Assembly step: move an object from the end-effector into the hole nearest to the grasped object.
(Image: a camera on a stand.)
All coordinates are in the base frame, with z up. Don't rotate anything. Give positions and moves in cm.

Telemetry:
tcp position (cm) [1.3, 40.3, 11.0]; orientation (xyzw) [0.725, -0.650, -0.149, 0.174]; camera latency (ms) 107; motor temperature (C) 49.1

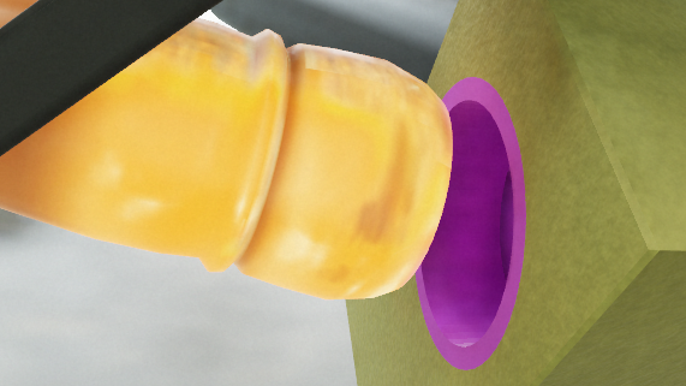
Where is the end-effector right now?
[1.3, 40.3, 11.0]
